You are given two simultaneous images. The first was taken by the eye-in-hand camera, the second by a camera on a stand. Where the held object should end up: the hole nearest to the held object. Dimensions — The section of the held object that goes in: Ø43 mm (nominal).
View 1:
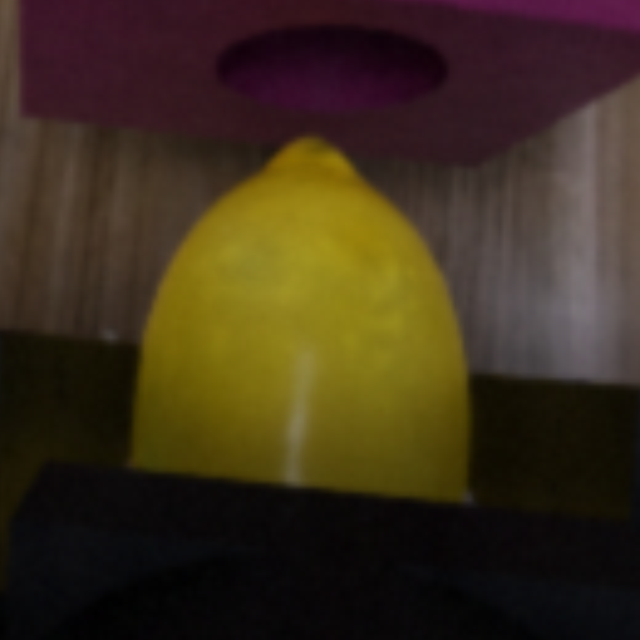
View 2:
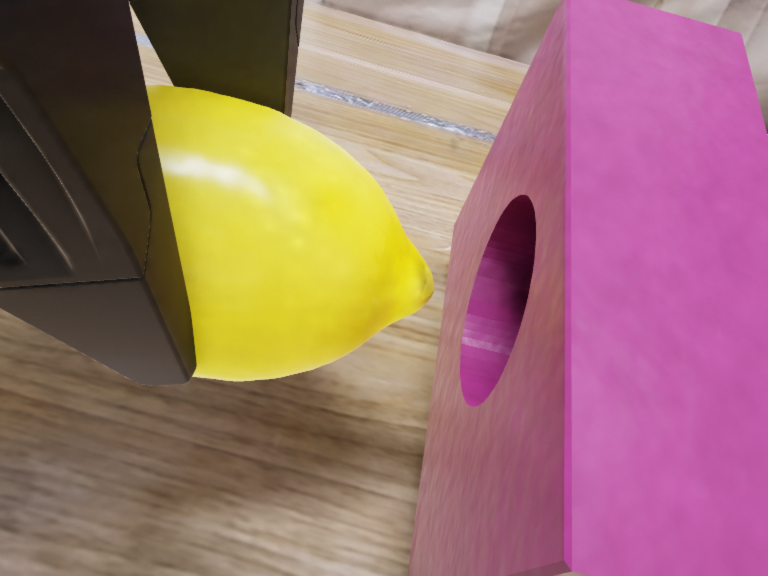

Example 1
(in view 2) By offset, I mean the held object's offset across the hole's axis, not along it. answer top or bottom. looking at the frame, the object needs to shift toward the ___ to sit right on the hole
top
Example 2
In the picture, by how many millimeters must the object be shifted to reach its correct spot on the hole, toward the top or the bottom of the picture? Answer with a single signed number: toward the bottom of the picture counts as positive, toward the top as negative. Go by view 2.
-1.1 mm
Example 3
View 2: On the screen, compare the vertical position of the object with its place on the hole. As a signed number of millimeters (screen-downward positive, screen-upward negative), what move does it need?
-1.1 mm
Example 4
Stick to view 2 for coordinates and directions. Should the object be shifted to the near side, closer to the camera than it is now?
Yes
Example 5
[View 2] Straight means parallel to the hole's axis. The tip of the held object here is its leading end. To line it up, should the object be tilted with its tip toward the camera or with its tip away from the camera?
Tilt it 2° with its tip away from the camera.
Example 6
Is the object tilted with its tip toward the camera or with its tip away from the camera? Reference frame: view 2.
It's tilted 2° with its tip toward the camera.
